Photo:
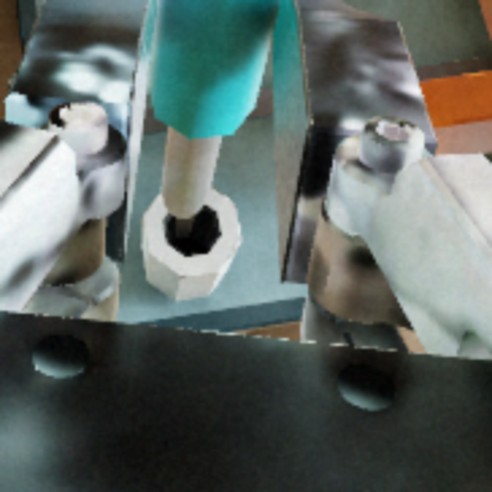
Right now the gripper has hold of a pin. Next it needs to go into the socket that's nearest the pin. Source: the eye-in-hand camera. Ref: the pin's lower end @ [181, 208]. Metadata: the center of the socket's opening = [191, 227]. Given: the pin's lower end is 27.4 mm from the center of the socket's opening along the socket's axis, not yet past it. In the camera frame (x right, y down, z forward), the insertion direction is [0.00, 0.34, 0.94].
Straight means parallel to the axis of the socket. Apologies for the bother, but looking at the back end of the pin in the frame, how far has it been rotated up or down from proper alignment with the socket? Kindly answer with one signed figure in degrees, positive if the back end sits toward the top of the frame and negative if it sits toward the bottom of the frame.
+14°
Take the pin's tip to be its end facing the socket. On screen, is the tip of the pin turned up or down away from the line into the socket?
down
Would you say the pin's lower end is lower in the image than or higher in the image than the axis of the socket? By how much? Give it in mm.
lower, 2 mm
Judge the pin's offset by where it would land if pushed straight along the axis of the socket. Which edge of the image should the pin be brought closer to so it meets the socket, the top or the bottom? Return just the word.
top
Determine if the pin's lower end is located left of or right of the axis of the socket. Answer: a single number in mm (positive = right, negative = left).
-4
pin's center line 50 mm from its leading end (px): [206, 63]
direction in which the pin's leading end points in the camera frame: [-0.04, 0.55, 0.83]
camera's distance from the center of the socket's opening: 22.2 cm
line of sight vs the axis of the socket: 13°
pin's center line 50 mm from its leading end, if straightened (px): [195, 129]
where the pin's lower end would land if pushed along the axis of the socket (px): [177, 237]
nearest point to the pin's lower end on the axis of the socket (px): [198, 197]
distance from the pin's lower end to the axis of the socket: 4 mm
